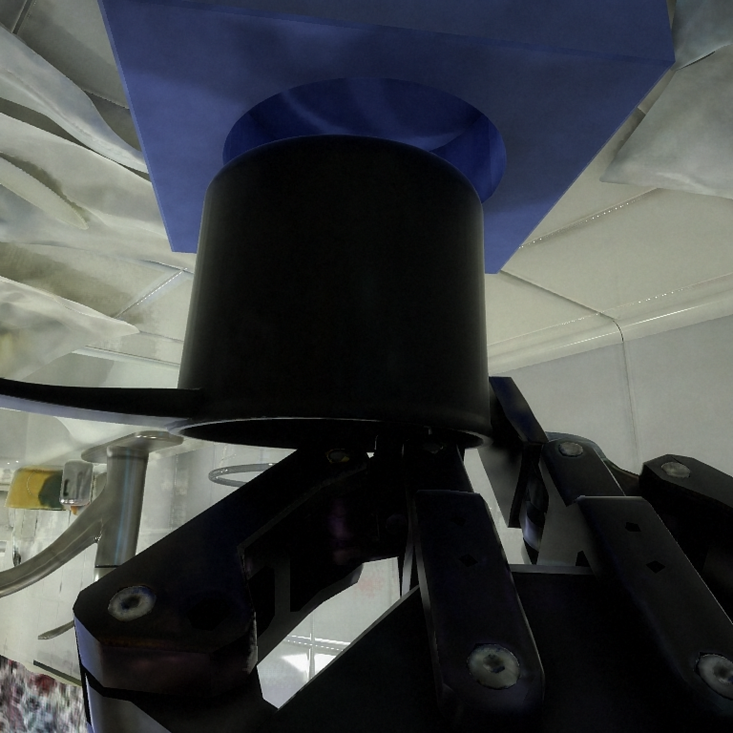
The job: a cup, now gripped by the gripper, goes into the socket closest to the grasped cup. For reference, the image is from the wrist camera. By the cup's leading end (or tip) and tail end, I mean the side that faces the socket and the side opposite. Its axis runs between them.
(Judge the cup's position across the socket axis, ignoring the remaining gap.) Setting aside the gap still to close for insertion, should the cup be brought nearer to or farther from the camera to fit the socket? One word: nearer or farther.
farther
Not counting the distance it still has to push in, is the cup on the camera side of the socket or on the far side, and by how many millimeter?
On the camera side, 1 mm.
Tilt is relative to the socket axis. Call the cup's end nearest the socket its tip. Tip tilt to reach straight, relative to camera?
3° away from the camera.
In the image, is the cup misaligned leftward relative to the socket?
Yes
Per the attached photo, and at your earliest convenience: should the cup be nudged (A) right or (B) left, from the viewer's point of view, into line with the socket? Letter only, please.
A
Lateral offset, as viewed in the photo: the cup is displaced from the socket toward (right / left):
Left
